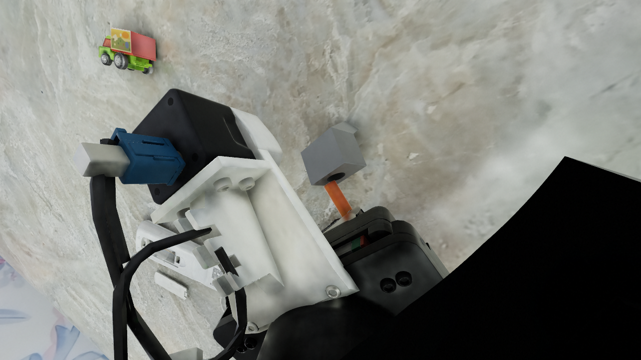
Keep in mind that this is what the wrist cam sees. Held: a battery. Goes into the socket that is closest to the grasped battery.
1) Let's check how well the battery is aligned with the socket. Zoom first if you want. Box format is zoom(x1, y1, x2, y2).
zoom(280, 140, 380, 240)
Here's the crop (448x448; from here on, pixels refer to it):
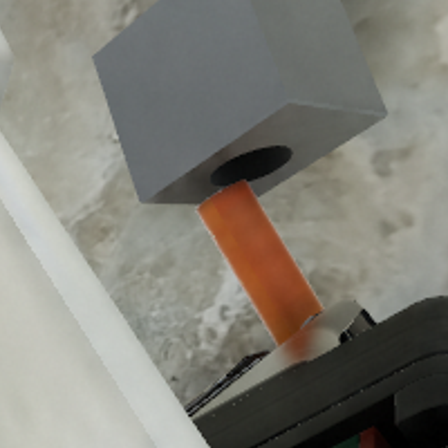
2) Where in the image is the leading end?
[219, 192]
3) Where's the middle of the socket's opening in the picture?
[251, 166]
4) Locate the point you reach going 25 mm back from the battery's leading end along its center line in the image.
[292, 314]
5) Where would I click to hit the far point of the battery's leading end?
[219, 194]
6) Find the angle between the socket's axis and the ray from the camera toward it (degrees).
71°
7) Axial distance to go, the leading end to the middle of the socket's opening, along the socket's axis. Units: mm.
2.5 mm
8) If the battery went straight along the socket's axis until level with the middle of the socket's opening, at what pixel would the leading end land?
[214, 179]
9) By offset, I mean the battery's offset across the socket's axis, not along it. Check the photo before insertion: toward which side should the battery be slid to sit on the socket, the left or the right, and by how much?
The right, 6.9 mm
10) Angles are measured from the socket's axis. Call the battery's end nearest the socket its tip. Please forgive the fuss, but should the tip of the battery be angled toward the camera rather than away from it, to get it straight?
No
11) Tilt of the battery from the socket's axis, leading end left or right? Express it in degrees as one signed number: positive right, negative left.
-11
